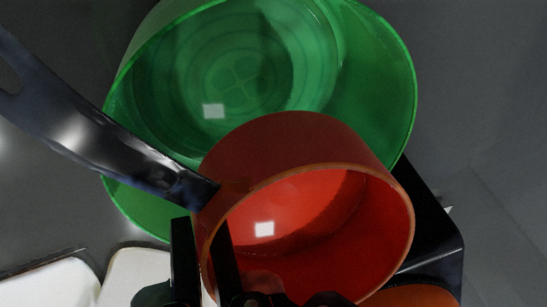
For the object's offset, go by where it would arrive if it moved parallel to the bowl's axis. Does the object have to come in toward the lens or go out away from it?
in

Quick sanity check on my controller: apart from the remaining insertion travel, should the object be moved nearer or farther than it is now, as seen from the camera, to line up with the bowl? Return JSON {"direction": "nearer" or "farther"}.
{"direction": "nearer"}

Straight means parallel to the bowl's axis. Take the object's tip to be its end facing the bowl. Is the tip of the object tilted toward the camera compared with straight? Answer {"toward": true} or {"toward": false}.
{"toward": false}
